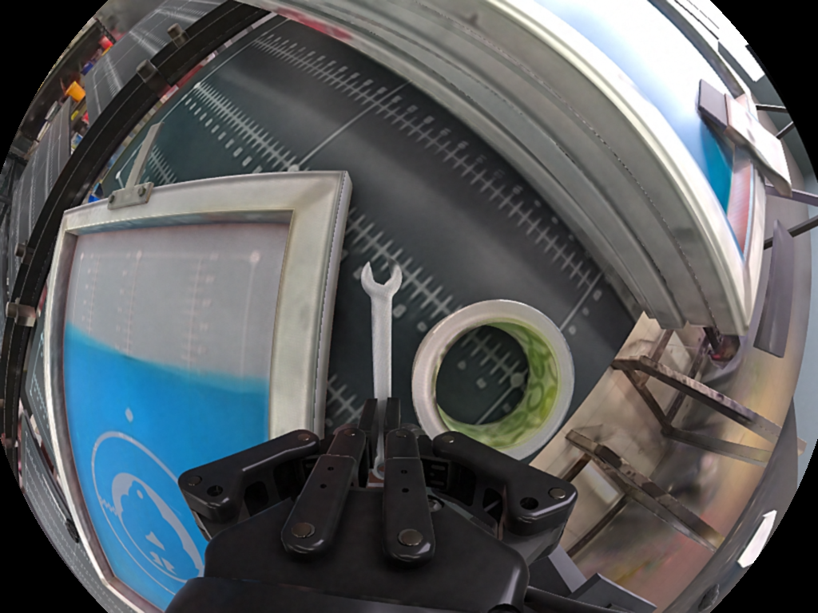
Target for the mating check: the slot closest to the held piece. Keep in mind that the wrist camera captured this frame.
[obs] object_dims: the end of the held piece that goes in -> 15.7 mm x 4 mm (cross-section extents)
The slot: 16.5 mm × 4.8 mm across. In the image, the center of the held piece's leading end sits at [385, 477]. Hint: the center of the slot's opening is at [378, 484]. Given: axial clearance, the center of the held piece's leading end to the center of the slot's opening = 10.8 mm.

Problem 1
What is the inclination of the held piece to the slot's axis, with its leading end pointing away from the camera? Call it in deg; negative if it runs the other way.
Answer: +10

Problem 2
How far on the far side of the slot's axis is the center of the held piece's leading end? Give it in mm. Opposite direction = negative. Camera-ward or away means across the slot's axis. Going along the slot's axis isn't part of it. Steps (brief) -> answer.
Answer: Leading end at [385, 477], slot at [378, 484]
Gap along the axis ≈ 10.8 mm
Pushed straight in, it lands at [385, 492]
Its miss has a component of 7.6 px toward the camera
Scale that way ≈ 0.72 px/mm
Offset = 7.6 / 0.72 = 10.6 mm
Answer: -10.6
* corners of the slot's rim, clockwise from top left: [366, 482], [391, 483], [391, 486], [365, 486]
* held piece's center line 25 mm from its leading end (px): [383, 444]
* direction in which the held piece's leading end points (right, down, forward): [0.00, 1.00, 0.07]
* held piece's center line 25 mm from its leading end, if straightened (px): [383, 441]
